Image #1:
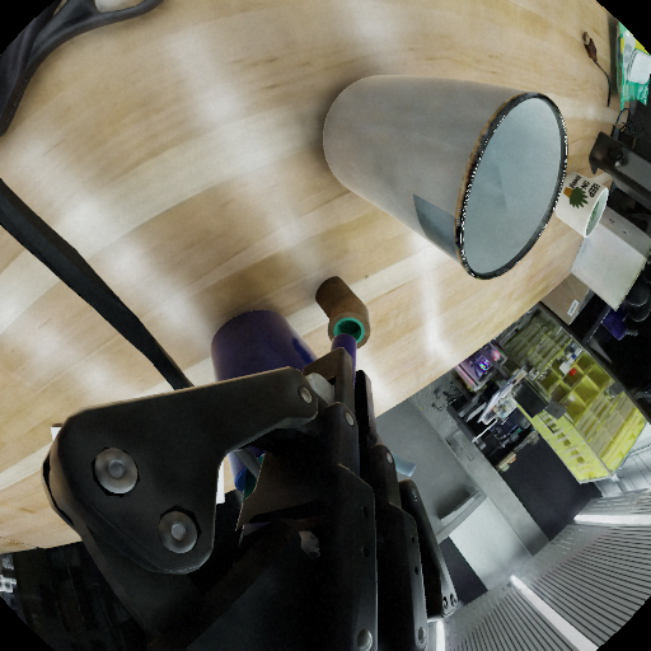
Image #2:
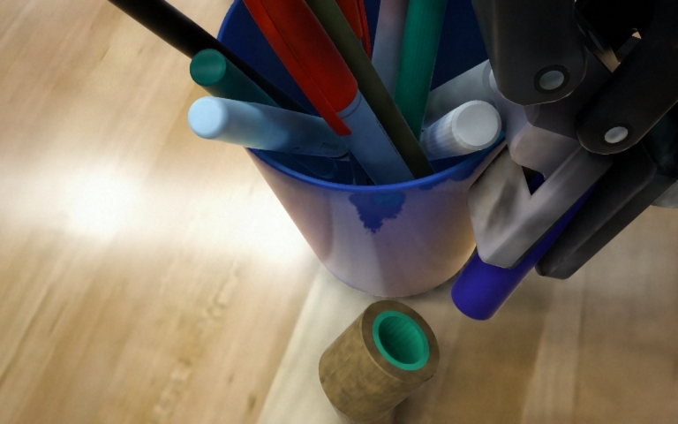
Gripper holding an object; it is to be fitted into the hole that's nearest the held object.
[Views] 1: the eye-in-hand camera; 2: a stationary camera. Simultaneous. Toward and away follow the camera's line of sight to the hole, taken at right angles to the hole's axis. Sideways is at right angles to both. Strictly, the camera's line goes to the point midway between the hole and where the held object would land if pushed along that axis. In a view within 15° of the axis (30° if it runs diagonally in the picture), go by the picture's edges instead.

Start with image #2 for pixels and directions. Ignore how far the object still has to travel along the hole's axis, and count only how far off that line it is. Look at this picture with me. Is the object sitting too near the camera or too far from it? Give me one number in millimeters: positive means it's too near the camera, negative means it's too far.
-2.8 mm

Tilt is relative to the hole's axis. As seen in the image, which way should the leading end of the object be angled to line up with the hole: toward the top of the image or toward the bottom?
top

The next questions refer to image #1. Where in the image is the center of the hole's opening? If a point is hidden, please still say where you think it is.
[349, 331]

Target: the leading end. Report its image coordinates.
[344, 343]

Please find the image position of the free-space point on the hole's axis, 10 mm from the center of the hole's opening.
[348, 339]

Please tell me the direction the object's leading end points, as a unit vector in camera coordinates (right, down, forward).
[0.11, -0.54, 0.83]

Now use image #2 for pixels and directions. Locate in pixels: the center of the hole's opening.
[401, 339]

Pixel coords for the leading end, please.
[472, 301]

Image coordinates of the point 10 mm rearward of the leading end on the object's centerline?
[492, 275]

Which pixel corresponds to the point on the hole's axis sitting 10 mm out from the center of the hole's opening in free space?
[422, 321]

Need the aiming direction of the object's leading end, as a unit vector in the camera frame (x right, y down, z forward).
[-0.37, 0.70, 0.62]

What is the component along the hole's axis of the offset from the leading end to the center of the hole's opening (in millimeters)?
24.2

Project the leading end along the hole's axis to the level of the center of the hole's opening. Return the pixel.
[418, 348]

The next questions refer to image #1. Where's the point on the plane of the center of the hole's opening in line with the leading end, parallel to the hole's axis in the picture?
[345, 323]
